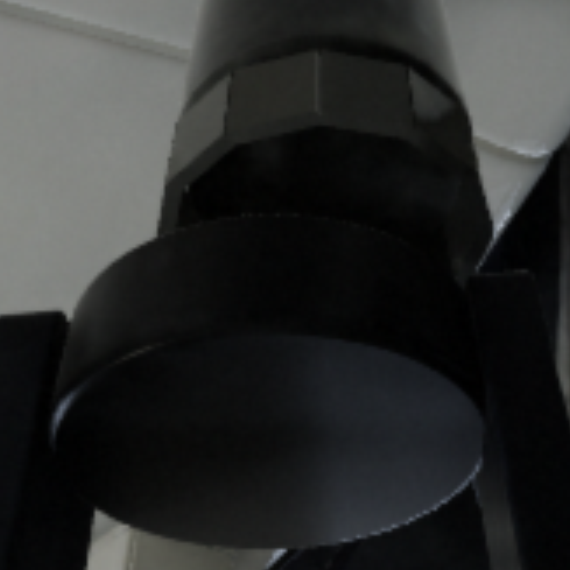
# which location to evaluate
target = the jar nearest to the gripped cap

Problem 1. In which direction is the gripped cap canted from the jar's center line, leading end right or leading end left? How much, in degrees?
1 deg left
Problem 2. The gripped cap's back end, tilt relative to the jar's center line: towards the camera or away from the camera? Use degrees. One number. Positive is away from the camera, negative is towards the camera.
+1
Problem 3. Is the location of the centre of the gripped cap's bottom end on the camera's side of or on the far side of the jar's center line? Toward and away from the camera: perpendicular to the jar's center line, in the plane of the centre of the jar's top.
Far side
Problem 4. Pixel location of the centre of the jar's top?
(326,241)
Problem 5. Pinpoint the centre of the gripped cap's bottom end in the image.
(277,348)
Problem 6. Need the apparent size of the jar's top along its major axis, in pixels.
336
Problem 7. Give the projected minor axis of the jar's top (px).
230
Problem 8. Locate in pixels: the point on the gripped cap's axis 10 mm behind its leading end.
(275,431)
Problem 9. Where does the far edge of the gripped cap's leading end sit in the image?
(279,449)
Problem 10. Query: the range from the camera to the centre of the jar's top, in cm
10.2 cm
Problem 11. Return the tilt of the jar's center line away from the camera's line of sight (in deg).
48
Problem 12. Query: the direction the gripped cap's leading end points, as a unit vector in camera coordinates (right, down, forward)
[-0.06, -0.65, 0.76]
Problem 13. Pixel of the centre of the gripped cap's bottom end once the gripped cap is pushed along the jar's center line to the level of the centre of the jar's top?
(279,281)
